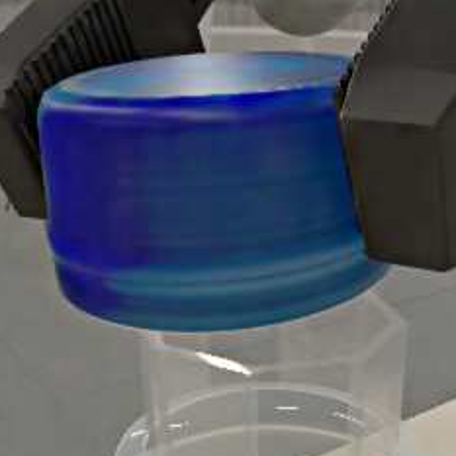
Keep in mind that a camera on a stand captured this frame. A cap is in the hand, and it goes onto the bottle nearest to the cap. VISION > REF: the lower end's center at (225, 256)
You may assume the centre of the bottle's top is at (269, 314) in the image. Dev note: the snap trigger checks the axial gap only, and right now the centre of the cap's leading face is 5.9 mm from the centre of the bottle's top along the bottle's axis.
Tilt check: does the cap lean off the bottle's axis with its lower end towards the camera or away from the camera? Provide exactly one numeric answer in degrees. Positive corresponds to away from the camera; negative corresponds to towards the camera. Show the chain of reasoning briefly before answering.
Lower end at (225, 256)
10 mm back along its center line: (219, 150)
If it were straight, that would be at (227, 148)
The difference has a component of 1.5 px towards the camera
At about 1.79 px/mm, that's 1.5 / 1.79 = 0.8 mm
Its tail end leans asin(0.8 / 10) = 5° that way, so its lower end points away from the camera
=> 5
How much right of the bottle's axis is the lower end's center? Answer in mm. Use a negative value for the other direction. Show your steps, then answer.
Lower end at (225, 256), bottle at (269, 314)
Gap along the axis ≈ 5.9 mm
Pushed straight on, it lands at (226, 315)
Its miss has a component of 43.4 px left
Scale that way ≈ 10.47 px/mm
Offset = 43.4 / 10.47 = 4.1 mm
=> -4.1
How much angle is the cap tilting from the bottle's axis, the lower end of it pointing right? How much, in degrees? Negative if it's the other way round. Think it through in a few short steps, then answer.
Lower end at (225, 256)
10 mm back along its center line: (219, 150)
If it were straight, that would be at (227, 148)
The difference has a component of 7.9 px left
At about 11.28 px/mm, that's 7.9 / 11.28 = 0.7 mm
Its tail end leans asin(0.7 / 10) = 4° that way, so its lower end points right
=> 4
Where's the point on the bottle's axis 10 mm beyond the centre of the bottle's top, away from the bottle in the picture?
(271, 212)
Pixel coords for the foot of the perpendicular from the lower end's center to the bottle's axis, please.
(270, 255)
